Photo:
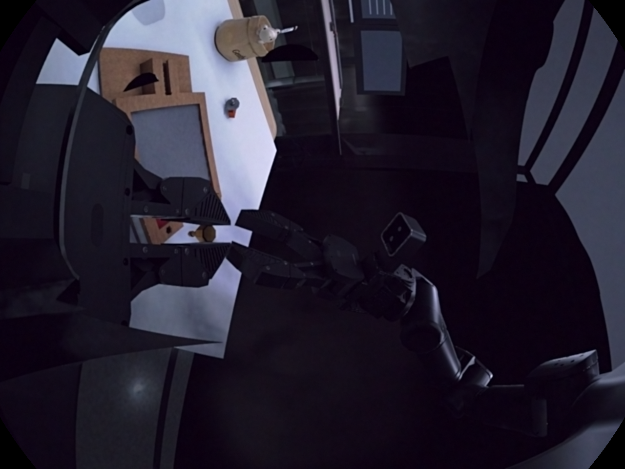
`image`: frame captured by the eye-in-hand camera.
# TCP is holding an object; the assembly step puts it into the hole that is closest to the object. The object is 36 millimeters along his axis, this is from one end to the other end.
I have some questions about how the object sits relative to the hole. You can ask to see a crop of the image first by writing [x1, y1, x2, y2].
[120, 180, 220, 280]
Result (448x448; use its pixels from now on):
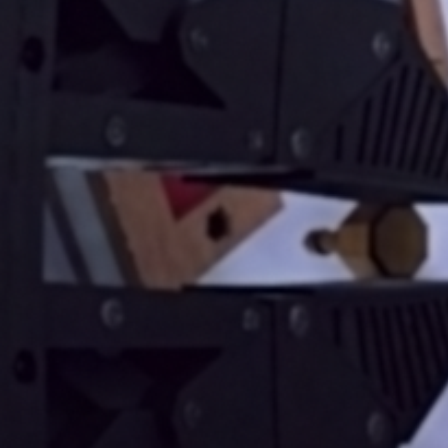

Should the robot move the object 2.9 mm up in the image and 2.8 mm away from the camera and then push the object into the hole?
No. Swing the object's back end 19 deg away from the camera, pivoting on its leading end. Then make that move, and guide it straight in.

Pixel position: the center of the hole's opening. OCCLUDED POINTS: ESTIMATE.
(219, 226)

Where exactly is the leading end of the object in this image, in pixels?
(306, 242)

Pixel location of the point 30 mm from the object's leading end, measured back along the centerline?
(383, 241)

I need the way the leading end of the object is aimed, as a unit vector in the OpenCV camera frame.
[-0.86, 0.00, 0.50]

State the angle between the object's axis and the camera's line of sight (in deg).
31 deg

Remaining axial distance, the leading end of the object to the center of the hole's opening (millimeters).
30.0 mm

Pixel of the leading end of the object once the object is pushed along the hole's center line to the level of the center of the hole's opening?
(211, 239)

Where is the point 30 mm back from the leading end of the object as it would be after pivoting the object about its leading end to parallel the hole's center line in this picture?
(417, 245)
